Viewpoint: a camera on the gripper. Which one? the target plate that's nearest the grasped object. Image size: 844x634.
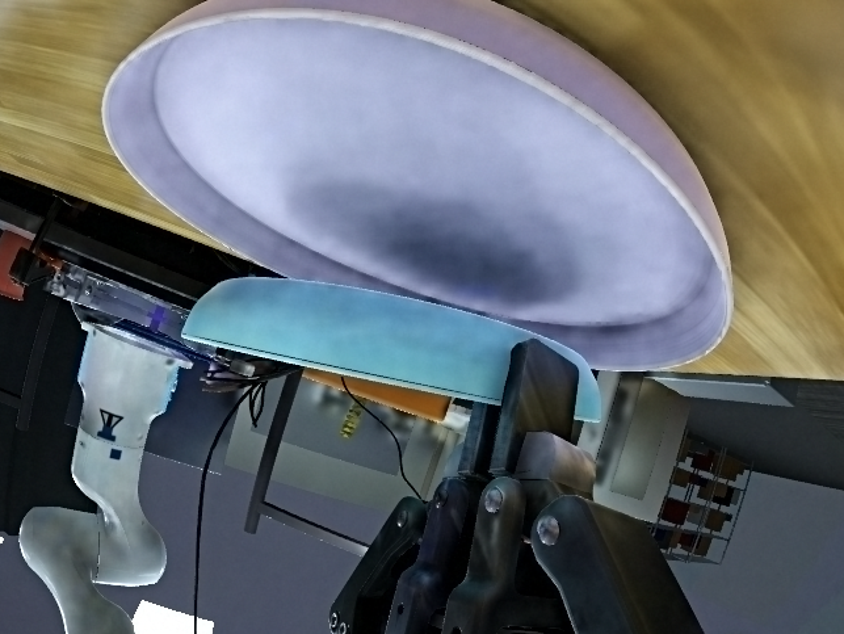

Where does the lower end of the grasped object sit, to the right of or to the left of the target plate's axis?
right

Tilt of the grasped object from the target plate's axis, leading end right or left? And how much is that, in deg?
7.8° left

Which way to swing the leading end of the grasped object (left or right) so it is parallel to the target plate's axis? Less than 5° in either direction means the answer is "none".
right

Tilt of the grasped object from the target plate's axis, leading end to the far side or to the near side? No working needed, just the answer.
near side

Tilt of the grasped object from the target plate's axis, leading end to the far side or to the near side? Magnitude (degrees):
2.2° to the near side

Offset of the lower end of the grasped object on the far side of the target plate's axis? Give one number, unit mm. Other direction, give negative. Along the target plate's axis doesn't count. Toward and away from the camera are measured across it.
27.9
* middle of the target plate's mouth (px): (392, 266)
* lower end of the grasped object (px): (401, 328)
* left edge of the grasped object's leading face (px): (227, 292)
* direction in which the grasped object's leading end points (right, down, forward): [0.20, -0.98, 0.03]
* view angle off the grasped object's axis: 83.8°
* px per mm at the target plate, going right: 2.5
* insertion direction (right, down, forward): [0.32, -0.94, 0.09]
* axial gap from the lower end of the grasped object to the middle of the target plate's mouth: 17.6 mm
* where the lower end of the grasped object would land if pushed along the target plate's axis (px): (414, 292)
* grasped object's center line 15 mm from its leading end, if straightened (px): (389, 359)
